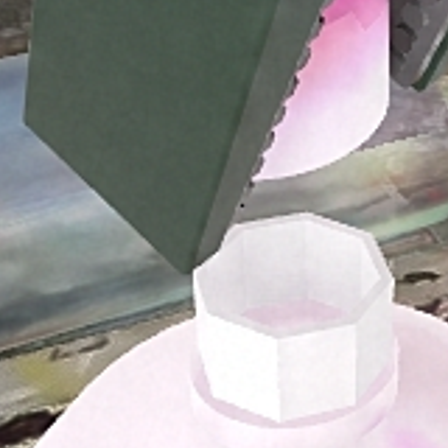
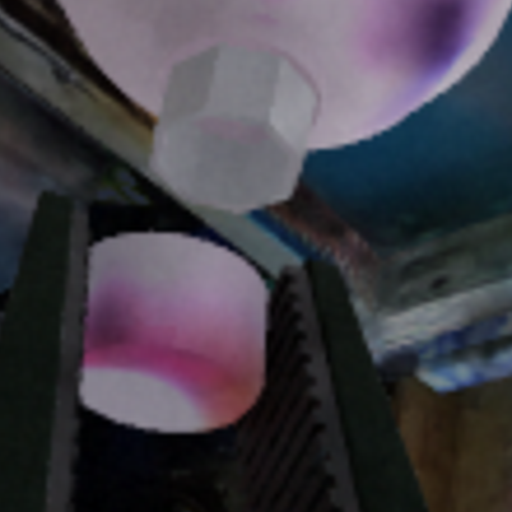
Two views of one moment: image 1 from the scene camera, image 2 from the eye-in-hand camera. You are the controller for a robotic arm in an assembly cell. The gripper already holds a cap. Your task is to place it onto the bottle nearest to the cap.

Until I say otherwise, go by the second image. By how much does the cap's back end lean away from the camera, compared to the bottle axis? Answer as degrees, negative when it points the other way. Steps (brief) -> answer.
If it were straight, the cap would be seen about 58° from end-on
It's seen about 57° from end-on
Its back end leans 58 - 57 = 1° towards the camera, so its leading end points away from the camera
Answer: -1
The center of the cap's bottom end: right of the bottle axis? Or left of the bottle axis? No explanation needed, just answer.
Left
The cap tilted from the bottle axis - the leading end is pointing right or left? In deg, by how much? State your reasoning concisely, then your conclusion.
Leading end at [168, 290]
10 mm back along its center line: [161, 352]
If it were straight, that would be at [154, 352]
The difference has a component of 7.3 px right
At about 7.46 px/mm, that's 7.3 / 7.46 = 1.0 mm
Its back end leans asin(1.0 / 10) = 6° that way, so its leading end points left
Answer: Left, 6°
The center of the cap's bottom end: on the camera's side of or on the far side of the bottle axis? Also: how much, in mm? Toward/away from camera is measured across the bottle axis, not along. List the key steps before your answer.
The second image: leading end at [168, 290], bottle at [223, 163]
The first image: leading end at [261, 100], bottle at [293, 271]
Let g be the gap along the axis, d the offset away from the second image's camera, and s the offset to the right in the second image
s ≈ -3.4 mm
In the second image it looks 18.4 mm out along the axis: 0.78 g + 0.63 d + 0.01 s = 18.4
In the first image it looks -3.0 mm across the axis (right is positive): -0.85 d - 0.53 s = -3.0
Solving: g = 19.1 mm, d = 5.6 mm
Answer: Far side, 5.6 mm
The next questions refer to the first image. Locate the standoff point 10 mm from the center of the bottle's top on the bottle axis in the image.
[291, 200]
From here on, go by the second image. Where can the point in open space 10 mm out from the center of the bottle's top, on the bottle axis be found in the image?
[211, 219]
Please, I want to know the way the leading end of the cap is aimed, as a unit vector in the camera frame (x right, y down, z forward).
[0.14, -0.86, 0.49]
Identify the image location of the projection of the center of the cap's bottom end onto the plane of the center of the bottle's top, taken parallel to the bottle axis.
[194, 182]
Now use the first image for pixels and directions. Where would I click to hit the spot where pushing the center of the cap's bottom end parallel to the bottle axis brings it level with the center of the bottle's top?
[266, 240]
